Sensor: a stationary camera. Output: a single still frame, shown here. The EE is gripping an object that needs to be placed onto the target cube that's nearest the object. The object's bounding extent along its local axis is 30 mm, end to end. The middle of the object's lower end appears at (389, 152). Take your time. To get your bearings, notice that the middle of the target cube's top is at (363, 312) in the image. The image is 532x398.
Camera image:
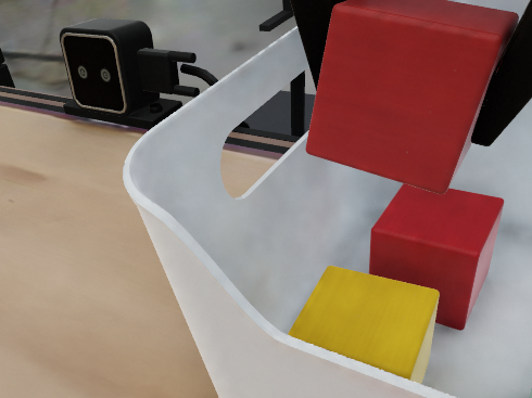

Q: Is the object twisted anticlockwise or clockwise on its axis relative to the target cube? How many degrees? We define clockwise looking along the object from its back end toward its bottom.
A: 1.0 deg clockwise
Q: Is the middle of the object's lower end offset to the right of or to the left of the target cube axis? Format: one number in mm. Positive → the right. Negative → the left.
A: 3.8
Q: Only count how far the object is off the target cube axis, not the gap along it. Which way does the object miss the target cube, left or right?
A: right
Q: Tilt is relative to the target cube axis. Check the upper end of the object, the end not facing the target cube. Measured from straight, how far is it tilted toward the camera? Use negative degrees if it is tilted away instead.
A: -6.9°
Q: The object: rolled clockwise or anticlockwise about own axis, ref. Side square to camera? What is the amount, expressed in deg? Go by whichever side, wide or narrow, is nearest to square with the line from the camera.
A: 9.7 deg clockwise
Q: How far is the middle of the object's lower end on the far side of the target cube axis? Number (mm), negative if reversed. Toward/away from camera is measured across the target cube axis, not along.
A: 15.2
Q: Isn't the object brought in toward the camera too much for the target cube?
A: No
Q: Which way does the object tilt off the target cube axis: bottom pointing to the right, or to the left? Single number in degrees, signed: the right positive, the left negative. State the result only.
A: -11.4
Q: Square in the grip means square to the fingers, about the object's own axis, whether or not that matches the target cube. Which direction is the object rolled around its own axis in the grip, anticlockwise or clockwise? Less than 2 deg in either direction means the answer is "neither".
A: neither
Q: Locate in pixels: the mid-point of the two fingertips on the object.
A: (401, 118)
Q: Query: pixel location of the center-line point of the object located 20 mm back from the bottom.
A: (416, 61)
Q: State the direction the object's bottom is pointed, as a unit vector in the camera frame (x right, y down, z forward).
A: [-0.09, 0.81, 0.58]
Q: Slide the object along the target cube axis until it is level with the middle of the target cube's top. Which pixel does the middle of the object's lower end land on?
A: (381, 273)
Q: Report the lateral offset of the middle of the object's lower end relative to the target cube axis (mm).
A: 15.6
